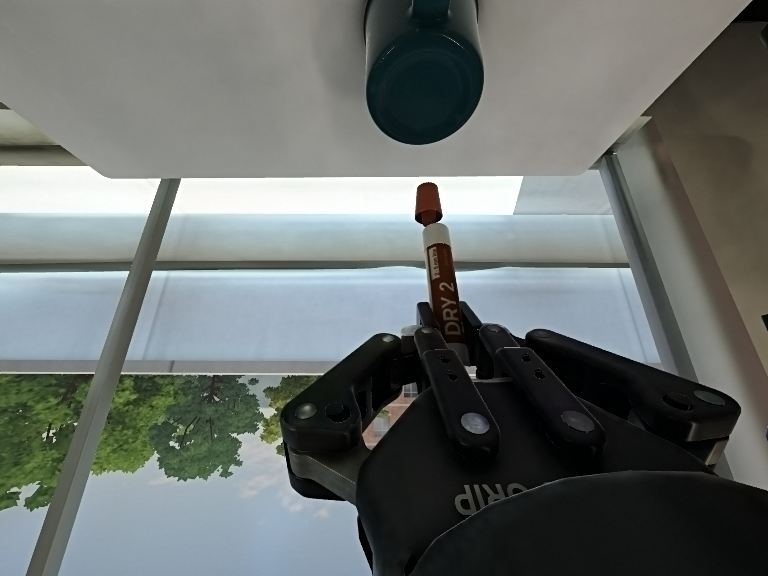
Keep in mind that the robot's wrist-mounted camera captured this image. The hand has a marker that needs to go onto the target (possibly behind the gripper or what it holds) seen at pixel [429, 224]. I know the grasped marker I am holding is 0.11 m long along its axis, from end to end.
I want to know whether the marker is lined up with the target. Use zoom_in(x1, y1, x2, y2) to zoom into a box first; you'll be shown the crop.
zoom_in(380, 190, 480, 290)
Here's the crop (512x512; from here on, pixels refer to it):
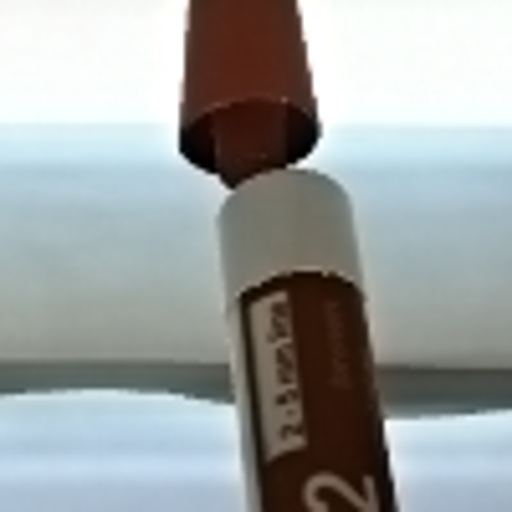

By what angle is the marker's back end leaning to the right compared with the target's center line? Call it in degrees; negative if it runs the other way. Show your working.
Leading end at (282, 212)
30 mm back along its center line: (308, 403)
If it were straight, that would be at (296, 426)
The difference has a component of 13.1 px to the right
At about 8.38 px/mm, that's 13.1 / 8.38 = 1.6 mm
Its back end leans asin(1.6 / 30) = 3° that way, so its leading end points to the left
Answer: 3

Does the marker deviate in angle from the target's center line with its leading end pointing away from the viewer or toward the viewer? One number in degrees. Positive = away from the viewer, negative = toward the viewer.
11

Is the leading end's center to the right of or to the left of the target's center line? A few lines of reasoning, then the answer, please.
Leading end at (282, 212), target at (251, 175)
Gap along the axis ≈ 4.7 mm
Pushed straight on, it lands at (280, 181)
Its miss has a component of 28.9 px to the right
Scale that way ≈ 7.76 px/mm
Offset = 28.9 / 7.76 = 3.7 mm
Answer: right

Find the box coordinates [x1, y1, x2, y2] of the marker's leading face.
[214, 164, 351, 256]

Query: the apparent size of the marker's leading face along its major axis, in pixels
138

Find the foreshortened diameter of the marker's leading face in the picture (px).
89

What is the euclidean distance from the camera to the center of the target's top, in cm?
19.2 cm

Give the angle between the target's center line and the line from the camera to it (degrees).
59
